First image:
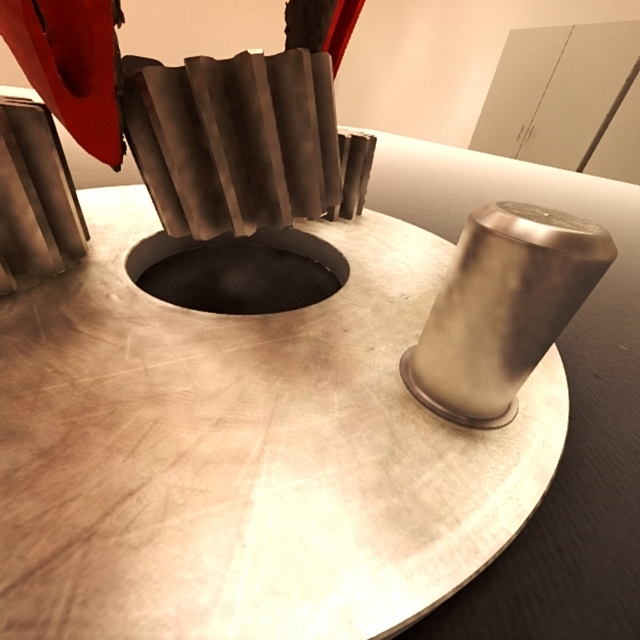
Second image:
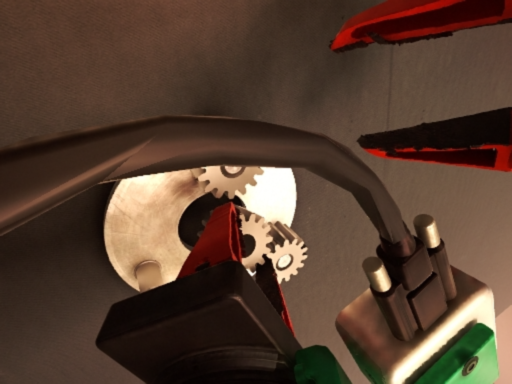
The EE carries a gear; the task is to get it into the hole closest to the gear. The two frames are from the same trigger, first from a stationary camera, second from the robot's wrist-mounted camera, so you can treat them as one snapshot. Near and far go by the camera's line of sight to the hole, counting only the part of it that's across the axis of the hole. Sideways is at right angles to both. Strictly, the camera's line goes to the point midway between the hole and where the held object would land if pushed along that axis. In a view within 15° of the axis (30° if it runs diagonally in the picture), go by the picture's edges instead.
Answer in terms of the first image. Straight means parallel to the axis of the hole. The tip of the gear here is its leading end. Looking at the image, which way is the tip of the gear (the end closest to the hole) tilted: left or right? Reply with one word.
right

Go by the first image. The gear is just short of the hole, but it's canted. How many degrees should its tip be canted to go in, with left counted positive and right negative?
+14°

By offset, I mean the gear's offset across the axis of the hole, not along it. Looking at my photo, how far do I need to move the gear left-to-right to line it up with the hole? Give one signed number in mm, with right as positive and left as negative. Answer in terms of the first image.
-2.4 mm

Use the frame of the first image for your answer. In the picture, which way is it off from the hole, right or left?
right

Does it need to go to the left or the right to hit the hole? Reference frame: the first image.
left

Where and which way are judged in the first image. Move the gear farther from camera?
No

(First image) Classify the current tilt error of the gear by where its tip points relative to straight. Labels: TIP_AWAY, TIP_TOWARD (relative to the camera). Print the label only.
TIP_TOWARD
